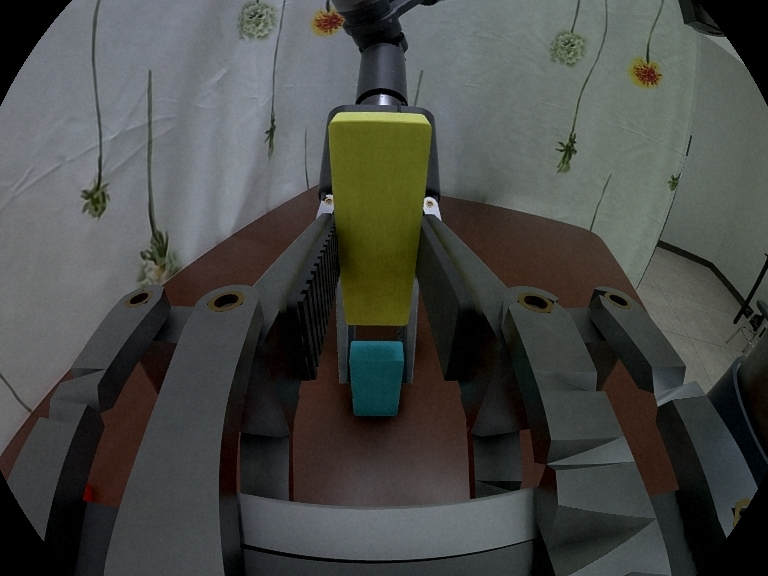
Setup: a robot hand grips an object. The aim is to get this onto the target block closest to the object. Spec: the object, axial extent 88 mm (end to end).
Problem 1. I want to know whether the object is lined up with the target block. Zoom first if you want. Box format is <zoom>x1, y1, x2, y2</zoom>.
<zoom>220, 110, 590, 480</zoom>
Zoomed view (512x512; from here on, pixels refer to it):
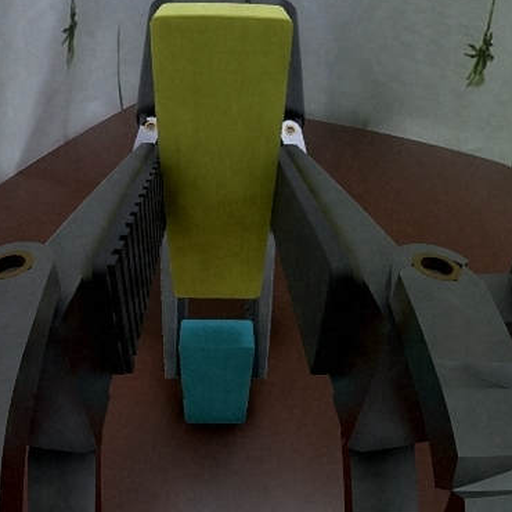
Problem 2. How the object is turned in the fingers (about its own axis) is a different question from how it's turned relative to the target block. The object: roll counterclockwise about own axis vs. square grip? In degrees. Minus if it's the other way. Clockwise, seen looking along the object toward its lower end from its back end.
-0.8
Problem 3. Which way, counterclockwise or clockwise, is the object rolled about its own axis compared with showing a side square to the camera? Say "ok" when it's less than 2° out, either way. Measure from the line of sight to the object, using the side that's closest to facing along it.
ok
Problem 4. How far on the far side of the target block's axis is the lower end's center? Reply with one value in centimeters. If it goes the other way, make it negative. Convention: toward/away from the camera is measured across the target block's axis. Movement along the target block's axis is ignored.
-0.07
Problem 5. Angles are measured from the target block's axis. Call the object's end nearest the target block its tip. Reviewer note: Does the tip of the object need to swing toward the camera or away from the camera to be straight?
The tip needs to swing 9.3° toward the camera.
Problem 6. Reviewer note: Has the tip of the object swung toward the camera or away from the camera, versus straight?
The tip has swung 9.3° away from the camera.
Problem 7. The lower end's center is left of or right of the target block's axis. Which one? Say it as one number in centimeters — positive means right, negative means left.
-0.03
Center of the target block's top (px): (216, 332)
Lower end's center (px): (217, 283)
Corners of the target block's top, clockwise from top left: (181, 318), (251, 318), (254, 346), (179, 346)
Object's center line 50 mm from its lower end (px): (218, 158)
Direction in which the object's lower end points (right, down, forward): [-0.03, 0.70, 0.71]
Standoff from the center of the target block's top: 2.57 cm
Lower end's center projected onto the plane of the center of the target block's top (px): (216, 333)
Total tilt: 9.3°
